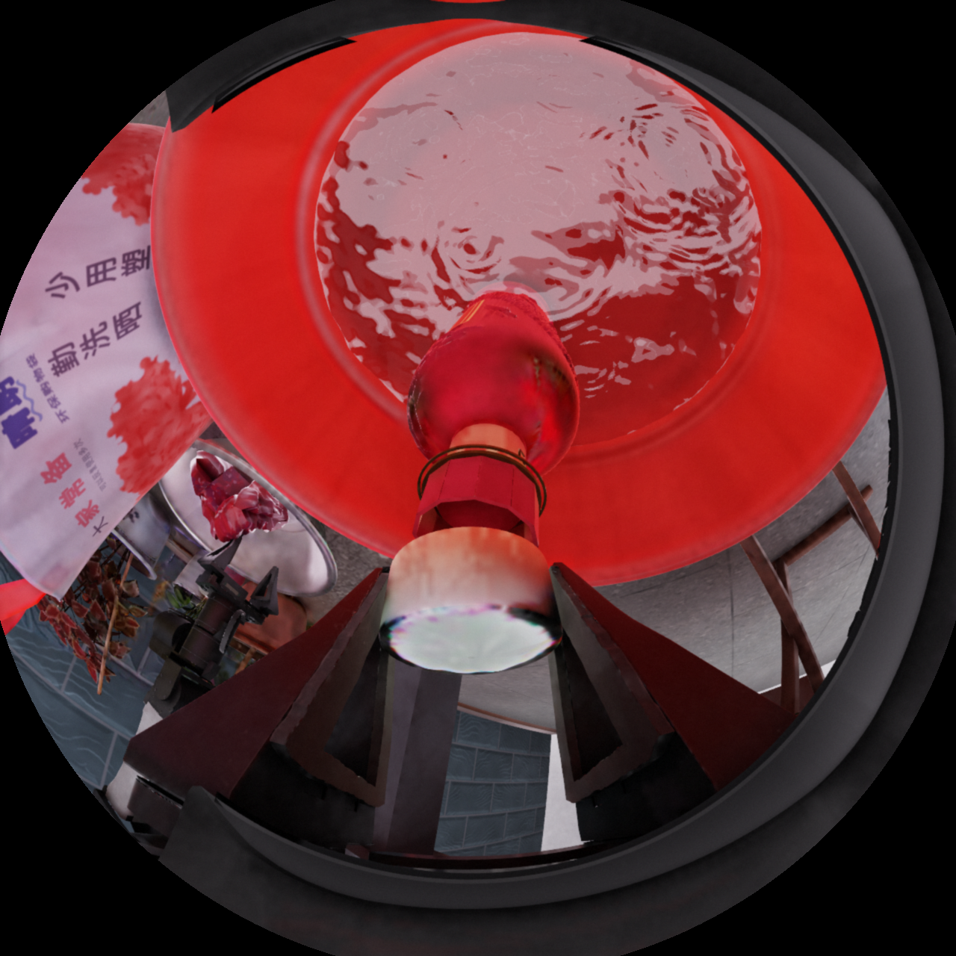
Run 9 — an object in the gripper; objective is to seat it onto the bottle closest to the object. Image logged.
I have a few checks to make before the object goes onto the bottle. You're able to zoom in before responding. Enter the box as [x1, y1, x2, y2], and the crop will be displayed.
[340, 410, 600, 670]
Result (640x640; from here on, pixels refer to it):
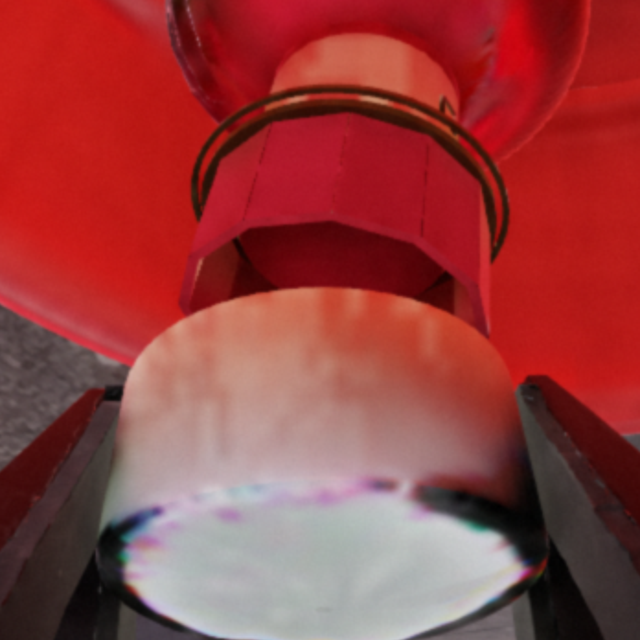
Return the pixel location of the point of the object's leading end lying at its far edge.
[305, 502]
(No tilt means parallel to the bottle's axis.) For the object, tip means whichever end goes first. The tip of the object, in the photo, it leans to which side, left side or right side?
left
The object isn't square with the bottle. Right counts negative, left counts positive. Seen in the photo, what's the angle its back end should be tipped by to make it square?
8°
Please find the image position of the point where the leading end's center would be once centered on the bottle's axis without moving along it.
[317, 414]
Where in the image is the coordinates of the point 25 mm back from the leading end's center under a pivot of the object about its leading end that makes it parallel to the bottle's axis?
[286, 613]
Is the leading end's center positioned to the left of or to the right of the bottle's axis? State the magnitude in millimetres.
right, 0.2 mm
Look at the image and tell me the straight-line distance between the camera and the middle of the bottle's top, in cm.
10.9 cm
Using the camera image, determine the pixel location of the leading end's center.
[318, 413]
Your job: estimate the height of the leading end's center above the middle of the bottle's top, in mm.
13.7 mm
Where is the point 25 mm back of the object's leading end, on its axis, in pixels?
[322, 612]
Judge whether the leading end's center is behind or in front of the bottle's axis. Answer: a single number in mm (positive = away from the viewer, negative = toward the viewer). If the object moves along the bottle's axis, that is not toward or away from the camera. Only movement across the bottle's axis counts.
-0.3
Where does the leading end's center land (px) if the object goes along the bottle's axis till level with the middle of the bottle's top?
[333, 322]
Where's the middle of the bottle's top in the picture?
[331, 323]
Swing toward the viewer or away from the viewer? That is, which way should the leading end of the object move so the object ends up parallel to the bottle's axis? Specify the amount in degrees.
toward, 4°
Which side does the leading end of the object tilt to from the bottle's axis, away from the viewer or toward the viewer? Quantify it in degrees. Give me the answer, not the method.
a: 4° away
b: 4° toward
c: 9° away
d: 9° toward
a
